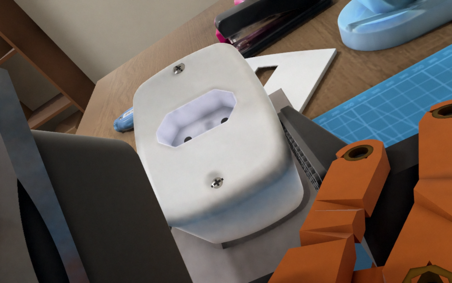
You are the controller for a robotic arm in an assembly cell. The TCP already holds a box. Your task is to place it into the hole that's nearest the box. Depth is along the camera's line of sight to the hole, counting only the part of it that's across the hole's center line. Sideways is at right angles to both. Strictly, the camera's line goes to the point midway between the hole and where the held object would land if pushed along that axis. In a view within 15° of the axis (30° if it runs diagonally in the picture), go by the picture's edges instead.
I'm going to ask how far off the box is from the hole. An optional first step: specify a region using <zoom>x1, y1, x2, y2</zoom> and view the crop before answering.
<zoom>120, 20, 370, 270</zoom>
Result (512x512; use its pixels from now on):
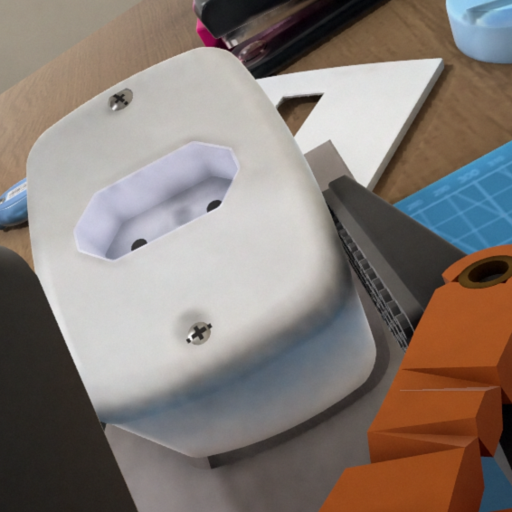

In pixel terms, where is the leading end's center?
[231, 293]

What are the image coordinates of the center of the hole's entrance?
[255, 318]

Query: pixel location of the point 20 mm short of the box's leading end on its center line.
[203, 259]

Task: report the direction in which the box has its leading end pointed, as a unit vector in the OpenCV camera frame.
[0.35, 0.46, 0.81]

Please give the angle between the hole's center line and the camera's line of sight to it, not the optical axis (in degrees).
48°

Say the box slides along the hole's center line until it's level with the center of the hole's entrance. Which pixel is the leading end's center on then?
[254, 323]

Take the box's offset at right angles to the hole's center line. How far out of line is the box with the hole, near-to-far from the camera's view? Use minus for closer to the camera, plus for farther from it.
-1 mm

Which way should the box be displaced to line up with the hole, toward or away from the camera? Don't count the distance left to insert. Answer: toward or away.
away

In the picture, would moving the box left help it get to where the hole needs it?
No

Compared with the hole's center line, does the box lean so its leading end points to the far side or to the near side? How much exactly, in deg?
Far side, 19°

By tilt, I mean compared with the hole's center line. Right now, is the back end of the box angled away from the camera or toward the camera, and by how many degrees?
Toward the camera, 19 degrees
